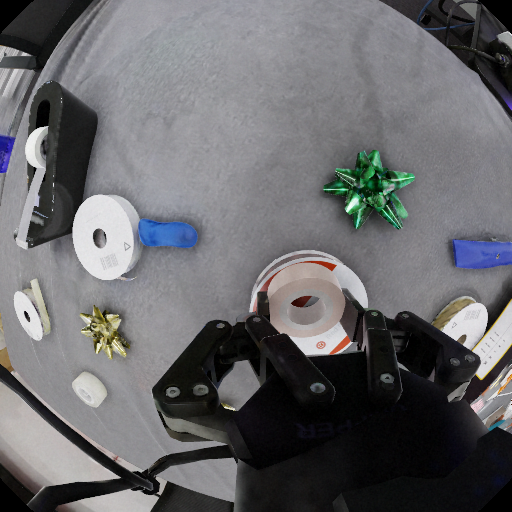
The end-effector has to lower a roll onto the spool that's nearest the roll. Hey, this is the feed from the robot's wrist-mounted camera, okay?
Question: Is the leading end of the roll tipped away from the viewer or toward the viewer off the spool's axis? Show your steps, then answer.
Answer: Leading end at [303, 293]
10 mm back along its center line: [305, 302]
If it were straight, that would be at [305, 299]
The difference has a component of 3.0 px away from the viewer
At about 1.29 px/mm, that's 3.0 / 1.29 = 2.3 mm
Its back end leans asin(2.3 / 10) = 13° that way, so its leading end points toward the viewer
Answer: Toward

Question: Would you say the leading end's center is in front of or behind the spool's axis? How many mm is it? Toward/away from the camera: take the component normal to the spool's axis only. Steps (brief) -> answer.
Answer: Leading end at [303, 293], spool at [310, 316]
Gap along the axis ≈ 9.4 mm
Pushed straight on, it lands at [302, 289]
Its miss has a component of 28.8 px toward the viewer
Scale that way ≈ 1.13 px/mm
Offset = 28.8 / 1.13 = 25.5 mm
Answer: In front, 25.5 mm

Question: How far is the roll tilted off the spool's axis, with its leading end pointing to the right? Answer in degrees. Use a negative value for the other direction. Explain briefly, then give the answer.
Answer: Leading end at [303, 293]
10 mm back along its center line: [305, 302]
If it were straight, that would be at [305, 299]
The difference has a component of 1.2 px to the left
At about 1.44 px/mm, that's 1.2 / 1.44 = 0.8 mm
Its back end leans asin(0.8 / 10) = 5° that way, so its leading end points to the right
Answer: 5

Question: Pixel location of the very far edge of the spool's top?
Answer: [323, 361]

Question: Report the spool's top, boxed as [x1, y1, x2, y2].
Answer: [249, 257, 367, 363]

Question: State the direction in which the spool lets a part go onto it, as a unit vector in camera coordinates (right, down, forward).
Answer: [0.07, -0.23, 0.97]

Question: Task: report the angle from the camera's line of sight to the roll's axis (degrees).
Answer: 38 deg

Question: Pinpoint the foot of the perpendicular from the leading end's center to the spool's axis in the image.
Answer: [312, 322]

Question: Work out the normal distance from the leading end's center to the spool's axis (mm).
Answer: 25.5 mm
